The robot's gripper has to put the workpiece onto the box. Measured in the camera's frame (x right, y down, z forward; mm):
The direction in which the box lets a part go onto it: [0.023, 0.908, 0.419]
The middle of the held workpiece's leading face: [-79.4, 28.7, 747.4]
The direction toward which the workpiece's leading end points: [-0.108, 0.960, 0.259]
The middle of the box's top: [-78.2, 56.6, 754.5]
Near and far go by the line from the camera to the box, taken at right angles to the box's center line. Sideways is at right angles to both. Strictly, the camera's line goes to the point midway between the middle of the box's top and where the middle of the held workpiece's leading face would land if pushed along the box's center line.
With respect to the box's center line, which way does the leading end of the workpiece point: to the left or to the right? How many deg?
left, 9°
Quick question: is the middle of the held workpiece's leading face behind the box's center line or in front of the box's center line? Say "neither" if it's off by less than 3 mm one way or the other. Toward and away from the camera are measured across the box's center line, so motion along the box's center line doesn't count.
behind
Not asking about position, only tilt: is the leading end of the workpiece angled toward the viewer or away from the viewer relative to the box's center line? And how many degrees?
toward, 9°
